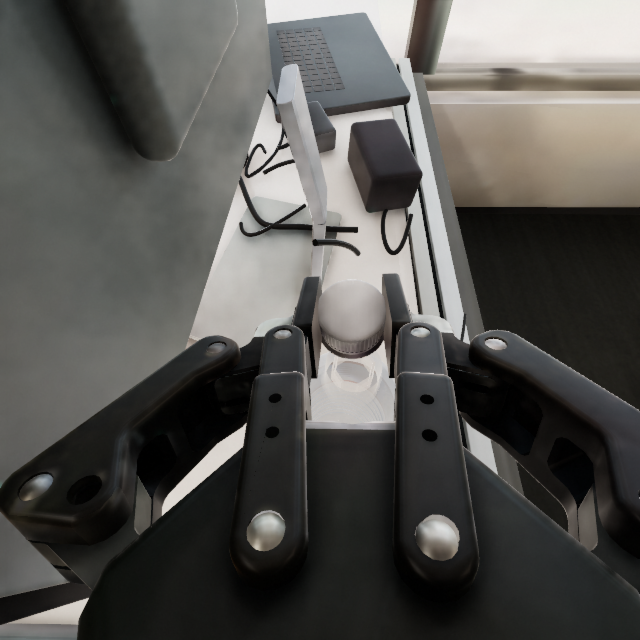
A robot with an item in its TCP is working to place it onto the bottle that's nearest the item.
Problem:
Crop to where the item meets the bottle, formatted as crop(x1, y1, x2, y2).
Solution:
crop(280, 250, 410, 380)
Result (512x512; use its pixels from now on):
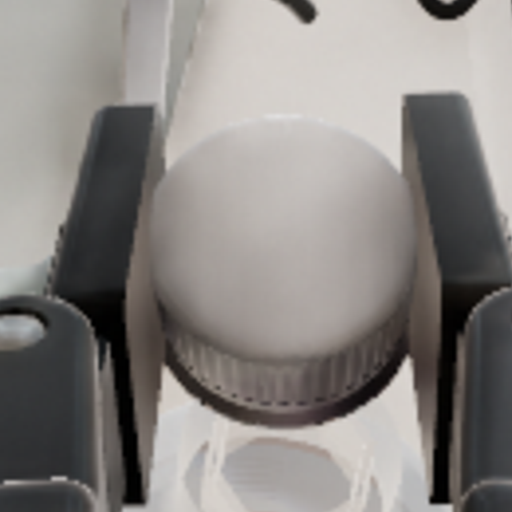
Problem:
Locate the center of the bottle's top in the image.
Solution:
[290, 455]
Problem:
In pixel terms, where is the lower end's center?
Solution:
[283, 302]
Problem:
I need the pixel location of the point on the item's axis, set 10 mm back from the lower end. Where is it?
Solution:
[281, 260]
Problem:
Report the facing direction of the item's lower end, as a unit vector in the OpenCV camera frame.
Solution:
[0.09, 0.42, 0.90]
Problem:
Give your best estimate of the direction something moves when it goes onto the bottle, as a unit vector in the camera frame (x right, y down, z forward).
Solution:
[0.00, 0.51, 0.86]
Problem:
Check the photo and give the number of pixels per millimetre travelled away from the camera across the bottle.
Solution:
7.5
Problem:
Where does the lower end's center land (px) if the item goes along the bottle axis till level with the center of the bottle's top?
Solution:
[261, 450]
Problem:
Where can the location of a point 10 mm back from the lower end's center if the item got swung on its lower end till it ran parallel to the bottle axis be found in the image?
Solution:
[290, 250]
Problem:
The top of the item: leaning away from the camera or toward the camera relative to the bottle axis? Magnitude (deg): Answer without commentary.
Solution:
7 degrees toward
